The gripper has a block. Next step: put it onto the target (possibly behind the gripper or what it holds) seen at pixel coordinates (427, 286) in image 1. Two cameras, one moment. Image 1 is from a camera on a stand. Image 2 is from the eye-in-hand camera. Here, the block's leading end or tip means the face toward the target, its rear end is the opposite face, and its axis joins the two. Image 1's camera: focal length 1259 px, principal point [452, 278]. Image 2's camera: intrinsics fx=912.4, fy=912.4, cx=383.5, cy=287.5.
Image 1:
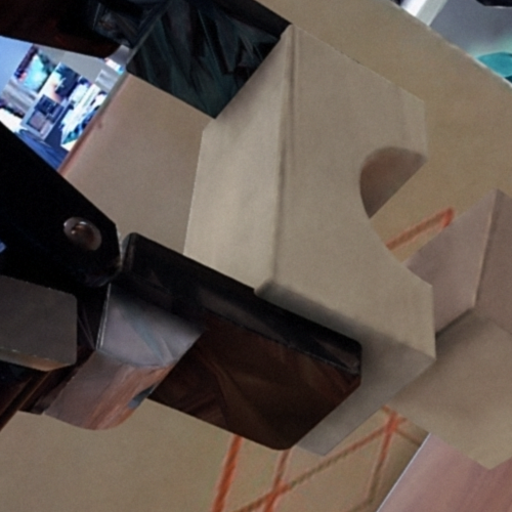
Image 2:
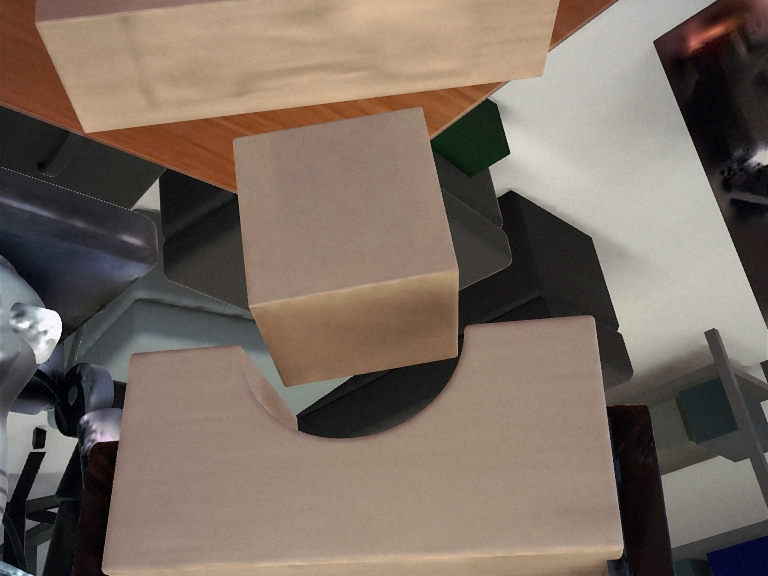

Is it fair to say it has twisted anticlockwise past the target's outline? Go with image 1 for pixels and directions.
Yes
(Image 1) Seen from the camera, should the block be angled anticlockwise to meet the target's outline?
No
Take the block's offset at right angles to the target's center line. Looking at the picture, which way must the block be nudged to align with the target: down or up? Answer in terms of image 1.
Up
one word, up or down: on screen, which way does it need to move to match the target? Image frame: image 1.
up
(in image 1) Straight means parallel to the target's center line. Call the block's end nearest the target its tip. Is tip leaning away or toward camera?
away
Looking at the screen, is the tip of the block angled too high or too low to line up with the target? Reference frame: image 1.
Too high
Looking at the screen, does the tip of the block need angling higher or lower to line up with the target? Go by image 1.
Lower
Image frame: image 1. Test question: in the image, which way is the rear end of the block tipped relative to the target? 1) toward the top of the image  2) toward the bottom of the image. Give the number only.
2
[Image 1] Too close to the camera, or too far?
Too far.
